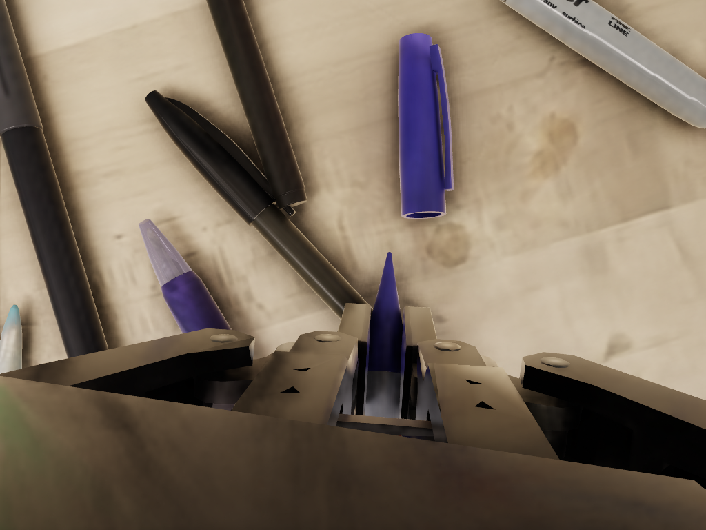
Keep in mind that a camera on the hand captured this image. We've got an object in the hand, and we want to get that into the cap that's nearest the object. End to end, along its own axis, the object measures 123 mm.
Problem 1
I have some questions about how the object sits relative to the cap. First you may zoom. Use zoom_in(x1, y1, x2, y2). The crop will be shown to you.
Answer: zoom_in(290, 170, 490, 370)
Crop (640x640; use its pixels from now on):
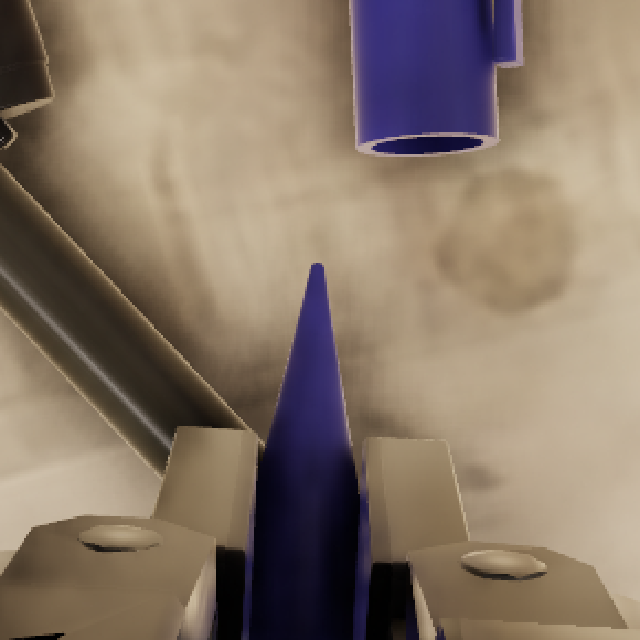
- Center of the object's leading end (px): (317,263)
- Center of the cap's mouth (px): (427,145)
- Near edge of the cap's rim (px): (428,136)
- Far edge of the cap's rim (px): (426,154)
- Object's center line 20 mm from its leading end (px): (306,500)
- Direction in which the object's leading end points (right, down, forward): [0.06, -0.96, 0.27]

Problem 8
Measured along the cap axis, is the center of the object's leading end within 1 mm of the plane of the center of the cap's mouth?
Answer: No
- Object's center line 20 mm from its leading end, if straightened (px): (328,504)
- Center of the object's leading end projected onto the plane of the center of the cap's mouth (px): (312,152)

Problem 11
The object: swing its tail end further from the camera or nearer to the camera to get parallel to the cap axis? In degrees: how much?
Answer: 11° further
